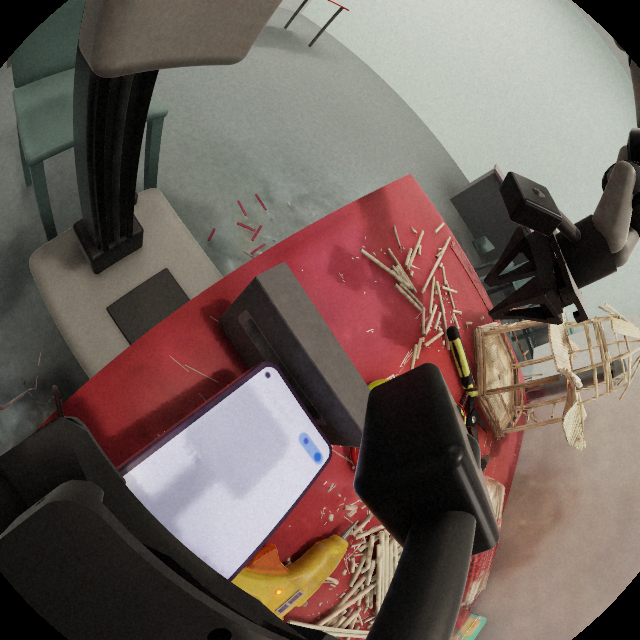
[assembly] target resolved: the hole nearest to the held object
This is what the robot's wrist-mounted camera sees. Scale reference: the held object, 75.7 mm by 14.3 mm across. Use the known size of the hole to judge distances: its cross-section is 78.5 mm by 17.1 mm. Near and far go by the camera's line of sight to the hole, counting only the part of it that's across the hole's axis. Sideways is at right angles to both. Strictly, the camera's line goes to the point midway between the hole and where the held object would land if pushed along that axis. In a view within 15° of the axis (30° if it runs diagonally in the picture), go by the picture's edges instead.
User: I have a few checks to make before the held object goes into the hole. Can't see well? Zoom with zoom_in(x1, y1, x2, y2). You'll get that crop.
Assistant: zoom_in(160, 280, 510, 630)
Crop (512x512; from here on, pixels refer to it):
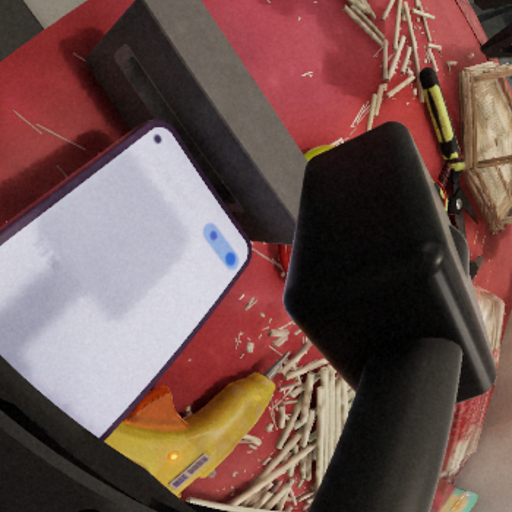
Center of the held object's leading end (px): (204, 187)
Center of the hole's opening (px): (177, 135)
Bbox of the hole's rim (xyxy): [119, 54, 237, 203]
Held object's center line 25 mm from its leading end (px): (168, 224)
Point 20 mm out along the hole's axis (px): (144, 162)
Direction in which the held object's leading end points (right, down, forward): [0.51, -0.38, 0.77]
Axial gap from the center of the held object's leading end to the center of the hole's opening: 7 mm
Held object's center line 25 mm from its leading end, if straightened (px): (163, 226)
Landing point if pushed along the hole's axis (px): (215, 176)

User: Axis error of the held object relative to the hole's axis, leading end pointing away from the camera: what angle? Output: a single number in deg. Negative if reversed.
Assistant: 12

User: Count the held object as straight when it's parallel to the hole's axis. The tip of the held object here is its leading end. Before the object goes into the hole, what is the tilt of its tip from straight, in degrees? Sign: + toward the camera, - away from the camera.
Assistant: -12°

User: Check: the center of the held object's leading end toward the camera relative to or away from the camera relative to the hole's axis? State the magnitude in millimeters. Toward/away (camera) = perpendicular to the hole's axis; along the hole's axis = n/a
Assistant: 0 mm

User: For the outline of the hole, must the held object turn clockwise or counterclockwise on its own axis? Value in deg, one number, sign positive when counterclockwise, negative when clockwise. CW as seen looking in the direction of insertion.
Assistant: 1

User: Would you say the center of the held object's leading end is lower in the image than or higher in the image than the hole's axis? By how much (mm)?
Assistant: 25 mm lower
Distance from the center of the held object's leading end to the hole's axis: 25 mm
